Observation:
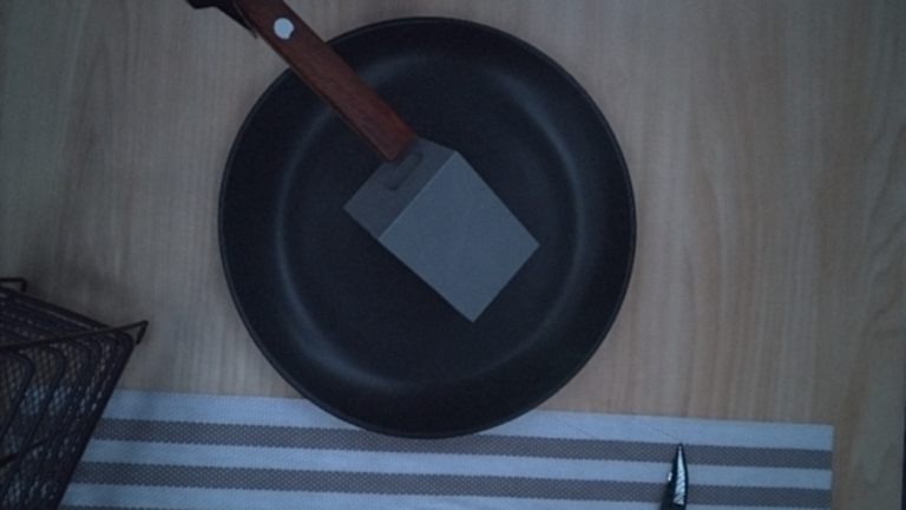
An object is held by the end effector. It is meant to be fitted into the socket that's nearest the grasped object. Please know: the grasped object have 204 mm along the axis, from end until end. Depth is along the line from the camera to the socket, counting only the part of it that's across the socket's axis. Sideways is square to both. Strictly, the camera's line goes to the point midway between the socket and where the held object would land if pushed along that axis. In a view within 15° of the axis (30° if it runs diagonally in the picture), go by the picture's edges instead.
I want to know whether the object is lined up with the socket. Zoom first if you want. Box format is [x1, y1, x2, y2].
[250, 0, 480, 230]
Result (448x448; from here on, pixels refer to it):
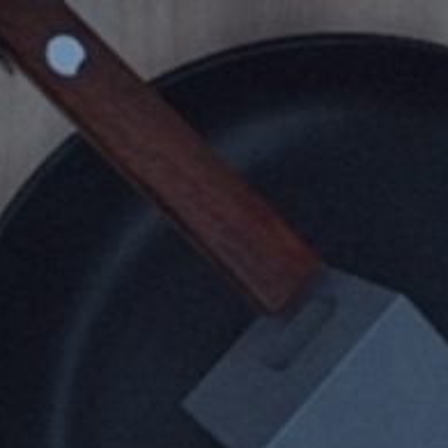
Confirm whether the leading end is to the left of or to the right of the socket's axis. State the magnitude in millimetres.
5.3 mm right
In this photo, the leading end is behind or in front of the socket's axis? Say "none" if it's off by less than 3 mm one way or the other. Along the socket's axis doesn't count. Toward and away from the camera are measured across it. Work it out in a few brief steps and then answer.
Leading end at x=295, y=290, socket at x=300, y=331
Gap along the axis ≈ 3.6 mm
Pushed straight in, it lands at x=306, y=301
Its miss has a component of 17.1 px away from the viewer
Scale that way ≈ 1.99 px/mm
Offset = 17.1 / 1.99 = 8.6 mm
Answer: Behind
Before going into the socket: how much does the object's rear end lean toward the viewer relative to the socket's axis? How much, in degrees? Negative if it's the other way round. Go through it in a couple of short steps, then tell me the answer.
If it were straight, the object would be seen about 67° from end-on
It's seen about 76° from end-on
Its rear end leans 76 - 67 = 9° away from the viewer, so its leading end points toward the viewer
Answer: -9
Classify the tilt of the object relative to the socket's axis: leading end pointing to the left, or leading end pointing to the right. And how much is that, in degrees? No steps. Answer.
1 degree right
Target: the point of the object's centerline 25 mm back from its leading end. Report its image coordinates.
x=208, y=203
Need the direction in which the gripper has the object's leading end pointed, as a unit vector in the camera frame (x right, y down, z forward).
[0.66, 0.62, 0.44]
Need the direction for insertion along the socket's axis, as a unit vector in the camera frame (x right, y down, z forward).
[0.60, 0.57, 0.57]
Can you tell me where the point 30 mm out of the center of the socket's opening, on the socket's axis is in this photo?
x=197, y=228
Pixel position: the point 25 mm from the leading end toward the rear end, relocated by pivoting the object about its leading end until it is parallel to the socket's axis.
x=212, y=204
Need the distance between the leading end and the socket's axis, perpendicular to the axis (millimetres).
10.1
